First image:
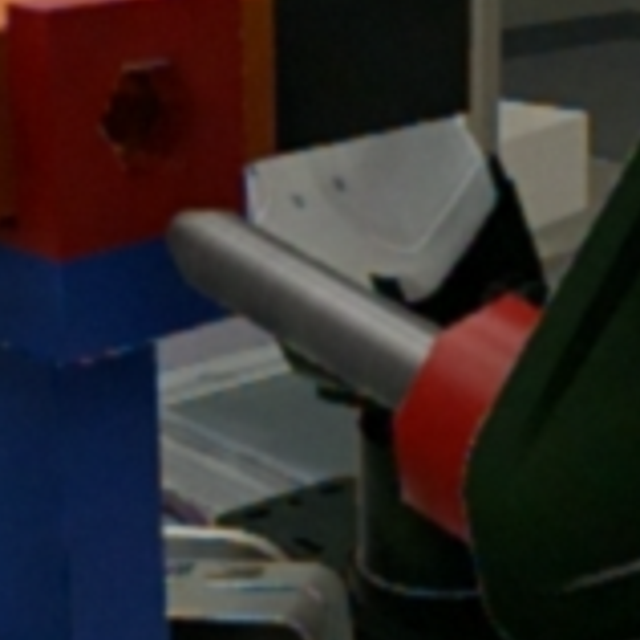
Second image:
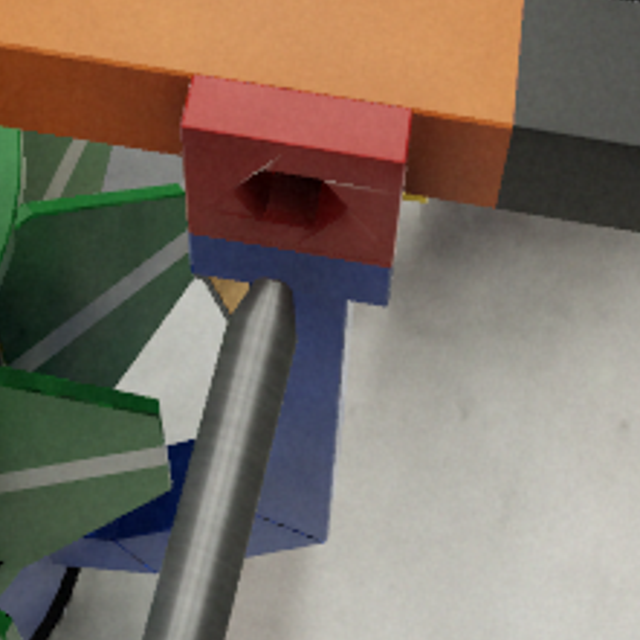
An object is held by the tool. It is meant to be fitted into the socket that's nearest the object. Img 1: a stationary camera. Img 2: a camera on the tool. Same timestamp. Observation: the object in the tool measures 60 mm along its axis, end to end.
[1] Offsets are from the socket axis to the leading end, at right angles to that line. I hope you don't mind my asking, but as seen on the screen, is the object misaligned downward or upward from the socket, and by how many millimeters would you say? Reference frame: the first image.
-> Downward, 7 mm
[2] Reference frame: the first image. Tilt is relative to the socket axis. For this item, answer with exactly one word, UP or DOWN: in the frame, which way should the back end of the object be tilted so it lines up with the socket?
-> UP
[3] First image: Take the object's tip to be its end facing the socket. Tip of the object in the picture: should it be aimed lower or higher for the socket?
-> lower
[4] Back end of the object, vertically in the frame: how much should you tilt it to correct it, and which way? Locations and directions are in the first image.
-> 9°, up
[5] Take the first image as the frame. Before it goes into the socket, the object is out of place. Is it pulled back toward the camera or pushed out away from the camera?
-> Pushed out
